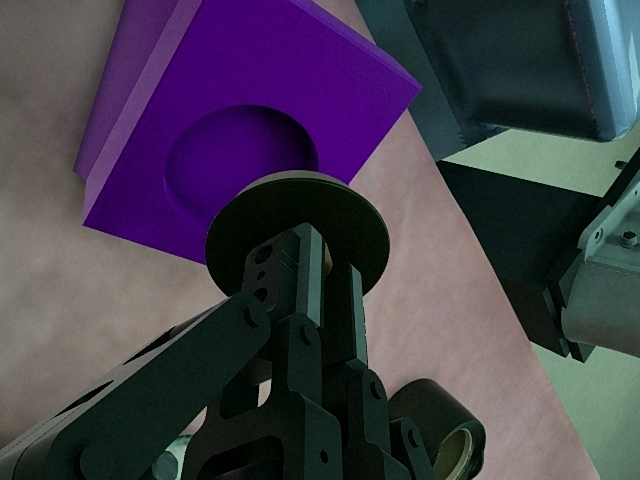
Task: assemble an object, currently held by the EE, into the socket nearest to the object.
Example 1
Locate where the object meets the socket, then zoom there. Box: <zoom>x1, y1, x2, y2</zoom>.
<zoom>100, 0, 450, 350</zoom>
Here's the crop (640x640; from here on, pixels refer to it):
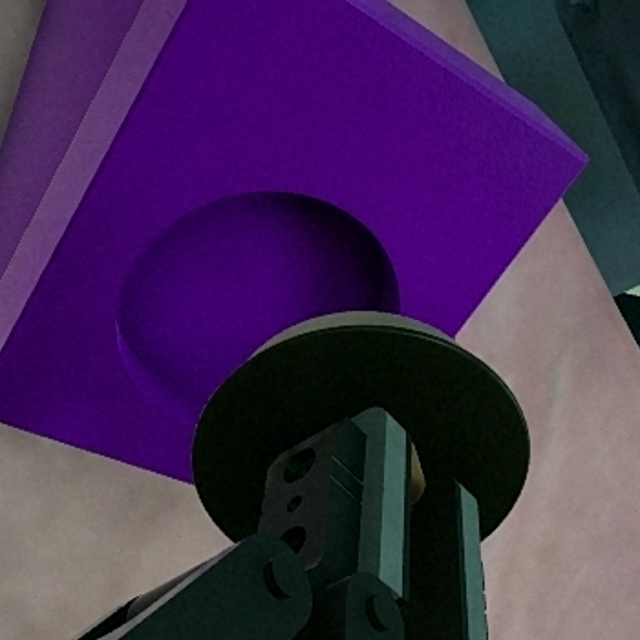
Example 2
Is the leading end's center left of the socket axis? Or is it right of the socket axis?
Right
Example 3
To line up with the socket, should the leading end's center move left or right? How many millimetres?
Left, 12 mm
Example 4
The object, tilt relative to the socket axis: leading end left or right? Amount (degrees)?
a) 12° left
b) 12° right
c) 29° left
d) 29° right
b
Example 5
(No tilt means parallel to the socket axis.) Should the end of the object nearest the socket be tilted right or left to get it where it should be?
left
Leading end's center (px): [360, 422]
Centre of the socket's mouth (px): [263, 324]
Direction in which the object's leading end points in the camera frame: [-0.07, -0.64, 0.77]
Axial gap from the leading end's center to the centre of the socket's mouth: 39 mm
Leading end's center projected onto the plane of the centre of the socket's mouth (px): [317, 315]
